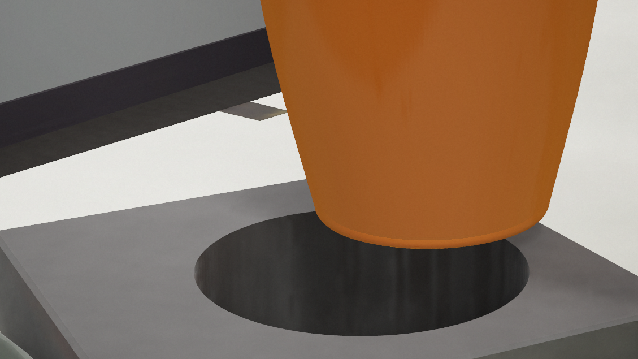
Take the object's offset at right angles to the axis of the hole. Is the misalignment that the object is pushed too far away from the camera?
Yes
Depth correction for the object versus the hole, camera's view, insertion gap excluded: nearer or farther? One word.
nearer
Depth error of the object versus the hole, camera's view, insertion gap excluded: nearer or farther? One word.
farther
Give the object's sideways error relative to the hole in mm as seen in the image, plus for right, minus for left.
+15 mm
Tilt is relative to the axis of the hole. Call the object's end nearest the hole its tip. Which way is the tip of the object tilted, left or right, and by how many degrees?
Right, 2 degrees
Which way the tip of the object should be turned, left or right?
It should be turned to the left.
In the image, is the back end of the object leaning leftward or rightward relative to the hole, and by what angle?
Leftward, 2°
